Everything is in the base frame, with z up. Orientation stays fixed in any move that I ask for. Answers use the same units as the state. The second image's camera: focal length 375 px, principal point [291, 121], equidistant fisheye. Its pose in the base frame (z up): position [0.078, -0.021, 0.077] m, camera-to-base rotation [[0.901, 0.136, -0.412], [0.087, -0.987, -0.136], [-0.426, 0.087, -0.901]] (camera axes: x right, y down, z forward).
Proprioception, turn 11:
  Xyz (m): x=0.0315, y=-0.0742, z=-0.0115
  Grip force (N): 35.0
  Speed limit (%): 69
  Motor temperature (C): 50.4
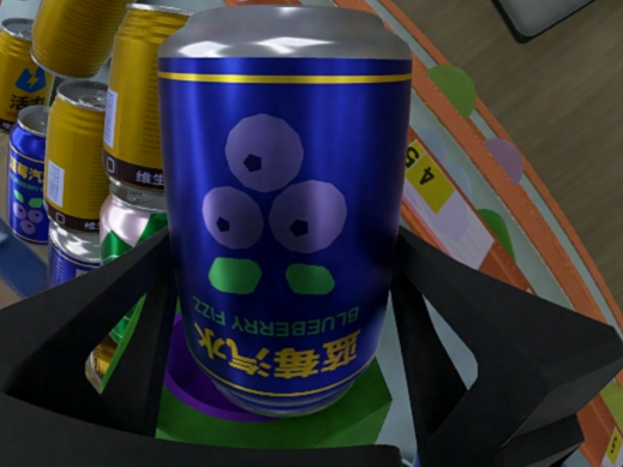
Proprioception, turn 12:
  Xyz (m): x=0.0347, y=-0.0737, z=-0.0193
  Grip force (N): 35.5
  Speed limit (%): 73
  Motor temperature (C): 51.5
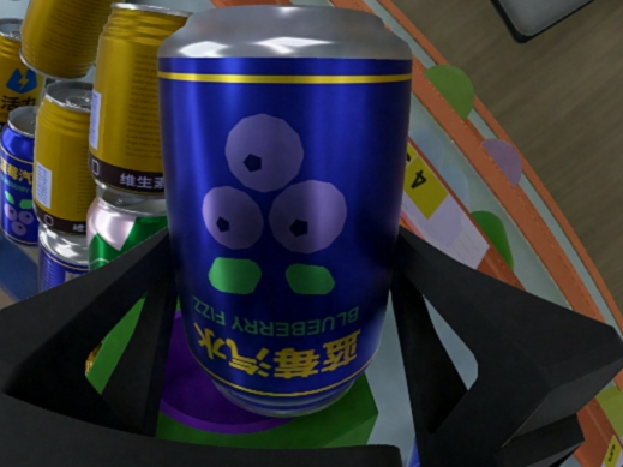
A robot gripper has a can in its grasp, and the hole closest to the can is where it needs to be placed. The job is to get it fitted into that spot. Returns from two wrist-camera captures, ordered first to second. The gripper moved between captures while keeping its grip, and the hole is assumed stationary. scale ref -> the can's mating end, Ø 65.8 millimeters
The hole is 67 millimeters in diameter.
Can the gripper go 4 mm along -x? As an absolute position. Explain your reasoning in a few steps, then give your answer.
Now at x=0.0347, y=-0.0737, z=-0.0193
Move by x=-0.0040, y=0.0000, z=0.0000
x: 0.0347 - 0.0040 = 0.0307
y: -0.0737 + 0.0000 = -0.0737
z: -0.0193 + 0.0000 = -0.0193
Answer: x=0.0307, y=-0.0737, z=-0.0193
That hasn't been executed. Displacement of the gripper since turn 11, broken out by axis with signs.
x=0.0032, y=0.0005, z=-0.0078
